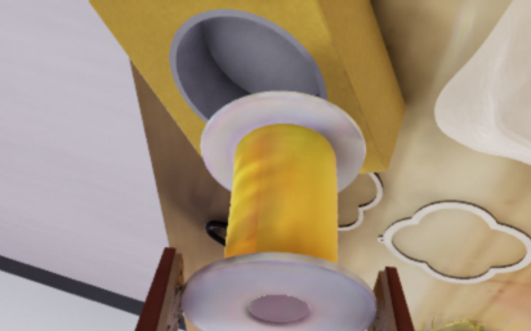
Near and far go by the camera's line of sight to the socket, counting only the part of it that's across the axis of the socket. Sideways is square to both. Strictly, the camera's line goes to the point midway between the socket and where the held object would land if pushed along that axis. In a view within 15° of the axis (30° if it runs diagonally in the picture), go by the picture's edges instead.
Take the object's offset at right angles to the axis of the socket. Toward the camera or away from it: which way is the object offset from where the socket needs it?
Toward
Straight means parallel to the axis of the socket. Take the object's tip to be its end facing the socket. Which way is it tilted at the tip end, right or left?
left
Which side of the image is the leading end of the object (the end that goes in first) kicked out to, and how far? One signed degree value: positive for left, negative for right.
15.3°
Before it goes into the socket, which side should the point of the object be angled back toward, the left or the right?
It should be angled back toward the right.
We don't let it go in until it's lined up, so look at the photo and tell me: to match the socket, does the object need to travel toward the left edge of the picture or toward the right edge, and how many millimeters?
Toward the left edge, 24.5 mm
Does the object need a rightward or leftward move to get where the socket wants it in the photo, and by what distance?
Leftward, 24.5 mm
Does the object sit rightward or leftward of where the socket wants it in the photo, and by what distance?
Rightward, 24.5 mm
